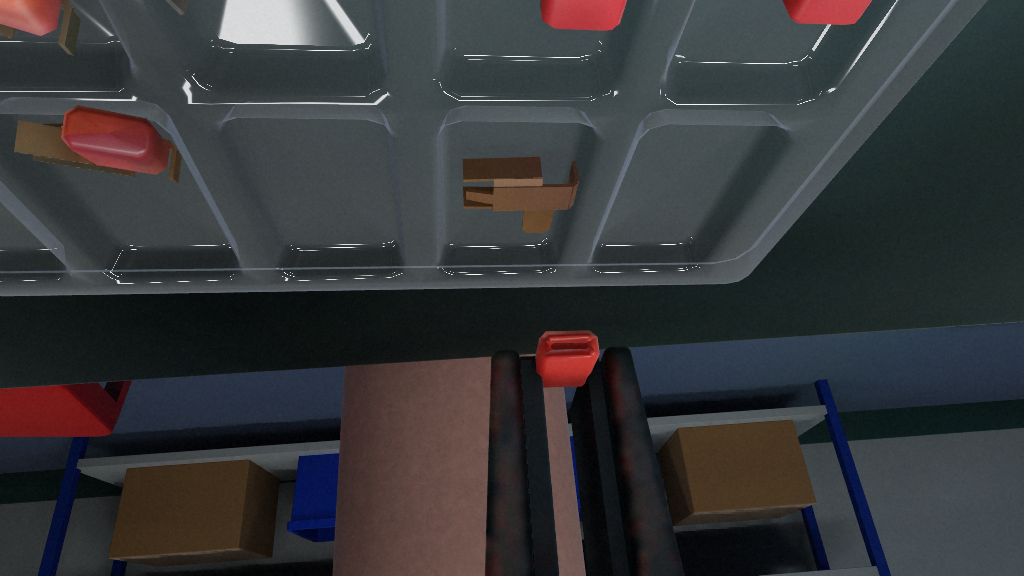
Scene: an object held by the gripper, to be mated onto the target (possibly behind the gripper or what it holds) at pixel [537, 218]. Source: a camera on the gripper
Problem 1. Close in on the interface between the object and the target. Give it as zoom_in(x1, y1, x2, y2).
zoom_in(400, 160, 710, 470)
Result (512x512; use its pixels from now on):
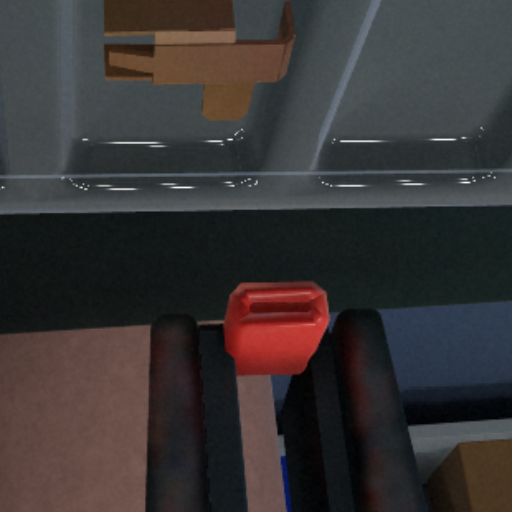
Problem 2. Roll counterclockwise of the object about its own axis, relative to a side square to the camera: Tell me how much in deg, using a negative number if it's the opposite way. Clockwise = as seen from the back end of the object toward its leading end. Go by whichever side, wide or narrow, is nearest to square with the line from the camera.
-9
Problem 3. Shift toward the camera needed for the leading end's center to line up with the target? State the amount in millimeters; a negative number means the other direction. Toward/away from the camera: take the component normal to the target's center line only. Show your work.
Leading end at (269, 307), target at (227, 96)
Gap along the axis ≈ 18.2 mm
Pushed straight on, it lands at (248, 131)
Its miss has a component of 37.4 px away from the camera
Scale that way ≈ 5.9 px/mm
Offset = 37.4 / 5.9 = 6.3 mm
Answer: 6.3
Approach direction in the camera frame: [-0.07, -0.88, 0.47]
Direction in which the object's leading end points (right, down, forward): [-0.05, -0.88, 0.47]
